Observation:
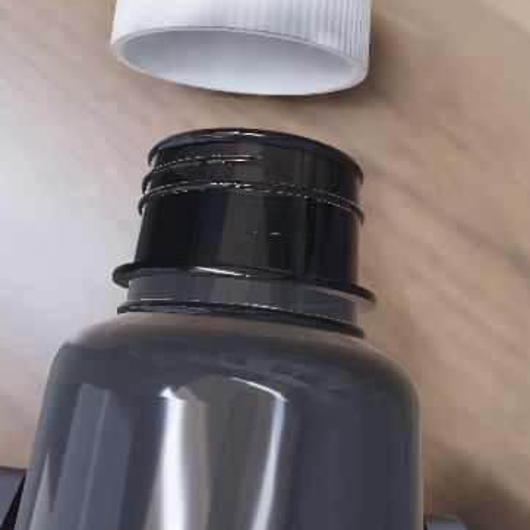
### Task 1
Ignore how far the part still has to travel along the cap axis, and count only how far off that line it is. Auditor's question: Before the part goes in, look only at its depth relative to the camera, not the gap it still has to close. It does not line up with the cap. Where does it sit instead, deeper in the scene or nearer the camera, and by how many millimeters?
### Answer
Deeper in the scene, 8.1 mm
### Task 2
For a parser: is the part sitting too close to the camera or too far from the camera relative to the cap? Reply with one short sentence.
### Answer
It is too far from the camera.
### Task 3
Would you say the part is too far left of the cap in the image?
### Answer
No
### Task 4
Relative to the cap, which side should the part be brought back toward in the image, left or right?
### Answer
Left
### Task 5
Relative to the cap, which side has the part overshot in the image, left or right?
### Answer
Right
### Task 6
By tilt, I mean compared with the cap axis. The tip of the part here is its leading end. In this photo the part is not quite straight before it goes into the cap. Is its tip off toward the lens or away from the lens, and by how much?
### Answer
Away from the lens, 14°
